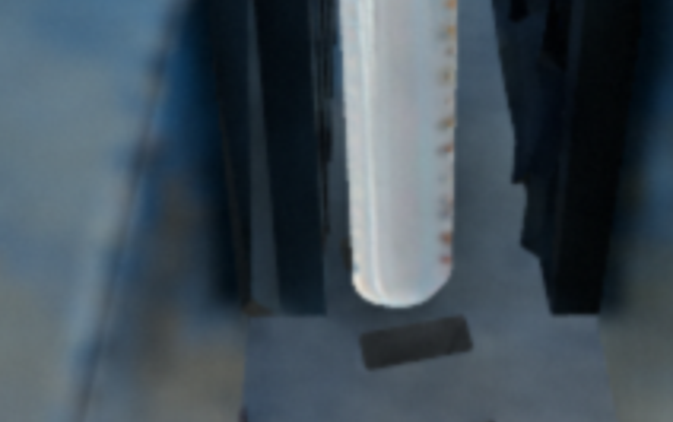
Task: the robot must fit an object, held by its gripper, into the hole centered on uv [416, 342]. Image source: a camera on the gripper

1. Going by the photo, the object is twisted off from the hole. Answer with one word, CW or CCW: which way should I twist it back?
CCW
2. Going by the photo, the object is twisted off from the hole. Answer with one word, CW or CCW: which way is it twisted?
CW
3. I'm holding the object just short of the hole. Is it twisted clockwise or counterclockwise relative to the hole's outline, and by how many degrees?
Clockwise, 11.4 degrees.
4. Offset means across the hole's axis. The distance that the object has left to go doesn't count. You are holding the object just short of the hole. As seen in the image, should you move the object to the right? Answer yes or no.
Yes
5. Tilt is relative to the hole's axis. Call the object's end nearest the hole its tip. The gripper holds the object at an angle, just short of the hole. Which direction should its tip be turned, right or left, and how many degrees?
Left, 10.5 degrees
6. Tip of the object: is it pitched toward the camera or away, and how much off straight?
Toward, 3.6°
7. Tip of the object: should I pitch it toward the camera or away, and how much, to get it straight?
Away, 3.6°
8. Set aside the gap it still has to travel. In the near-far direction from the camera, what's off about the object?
It's too far from the camera.
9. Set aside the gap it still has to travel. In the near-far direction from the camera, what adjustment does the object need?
Move it nearer the camera.
